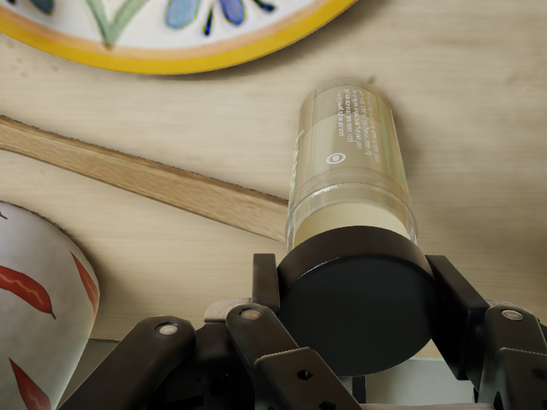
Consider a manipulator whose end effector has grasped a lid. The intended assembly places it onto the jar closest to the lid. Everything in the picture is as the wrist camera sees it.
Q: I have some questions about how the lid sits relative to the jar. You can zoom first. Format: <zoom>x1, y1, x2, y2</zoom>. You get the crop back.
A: <zoom>210, 130, 480, 400</zoom>
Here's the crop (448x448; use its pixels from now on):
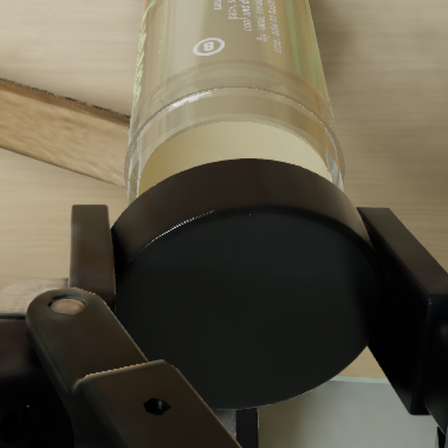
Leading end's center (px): [232, 267]
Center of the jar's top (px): [233, 199]
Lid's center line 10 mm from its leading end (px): [241, 305]
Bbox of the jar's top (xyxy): [127, 112, 344, 275]
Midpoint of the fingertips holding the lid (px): [223, 246]
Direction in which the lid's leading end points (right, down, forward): [-0.05, -0.54, 0.84]
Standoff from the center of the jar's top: 23.3 mm
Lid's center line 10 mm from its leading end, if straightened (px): [233, 308]
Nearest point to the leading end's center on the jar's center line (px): [237, 281]
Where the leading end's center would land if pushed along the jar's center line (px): [228, 186]
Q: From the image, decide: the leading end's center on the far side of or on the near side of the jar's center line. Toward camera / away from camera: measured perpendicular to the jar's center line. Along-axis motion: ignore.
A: Near side
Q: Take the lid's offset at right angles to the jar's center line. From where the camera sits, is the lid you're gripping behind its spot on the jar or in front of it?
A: In front
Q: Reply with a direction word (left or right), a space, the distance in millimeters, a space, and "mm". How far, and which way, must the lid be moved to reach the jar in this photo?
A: right 0.9 mm
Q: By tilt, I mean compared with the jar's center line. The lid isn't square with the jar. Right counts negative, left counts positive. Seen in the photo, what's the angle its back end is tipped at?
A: -8°
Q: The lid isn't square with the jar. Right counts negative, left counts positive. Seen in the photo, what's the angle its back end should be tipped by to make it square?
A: 8°
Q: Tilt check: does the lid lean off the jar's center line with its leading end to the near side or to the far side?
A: Far side
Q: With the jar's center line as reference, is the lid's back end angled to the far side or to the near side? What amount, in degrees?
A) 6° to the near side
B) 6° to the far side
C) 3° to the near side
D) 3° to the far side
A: C
